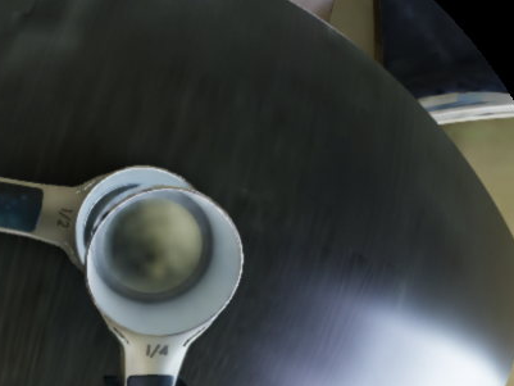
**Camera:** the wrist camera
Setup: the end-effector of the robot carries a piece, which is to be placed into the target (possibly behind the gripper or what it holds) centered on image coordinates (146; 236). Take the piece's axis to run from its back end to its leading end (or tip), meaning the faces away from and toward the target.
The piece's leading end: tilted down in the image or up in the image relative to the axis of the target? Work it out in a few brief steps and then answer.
Leading end at (153, 246)
20 mm back along its center line: (163, 262)
If it were straight, that would be at (164, 249)
The difference has a component of 13.8 px down in the image
At about 2.69 px/mm, that's 13.8 / 2.69 = 5.1 mm
Its back end leans asin(5.1 / 20) = 15° that way, so its leading end points up in the image
Answer: up
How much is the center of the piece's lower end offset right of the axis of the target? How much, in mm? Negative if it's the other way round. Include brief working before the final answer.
Leading end at (153, 246), target at (146, 236)
Gap along the axis ≈ 28.5 mm
Pushed straight in, it lands at (141, 244)
Its miss has a component of 4.5 px left
Scale that way ≈ 1.96 px/mm
Offset = 4.5 / 1.96 = 2.3 mm
Answer: -2.3
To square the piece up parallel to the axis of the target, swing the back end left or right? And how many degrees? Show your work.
Leading end at (153, 246)
20 mm back along its center line: (163, 262)
If it were straight, that would be at (164, 249)
The difference has a component of 0.3 px left
At about 2.64 px/mm, that's 0.3 / 2.64 = 0.1 mm
Its back end leans asin(0.1 / 20) = 0° that way
Answer: 0°
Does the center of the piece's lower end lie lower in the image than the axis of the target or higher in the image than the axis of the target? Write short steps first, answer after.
Leading end at (153, 246), target at (146, 236)
Gap along the axis ≈ 28.5 mm
Pushed straight in, it lands at (141, 244)
Its miss has a component of 8.4 px down in the image
Scale that way ≈ 1.97 px/mm
Offset = 8.4 / 1.97 = 4.3 mm
Answer: lower
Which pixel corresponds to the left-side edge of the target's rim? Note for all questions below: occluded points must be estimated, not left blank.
(76, 234)
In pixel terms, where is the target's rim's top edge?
(147, 168)
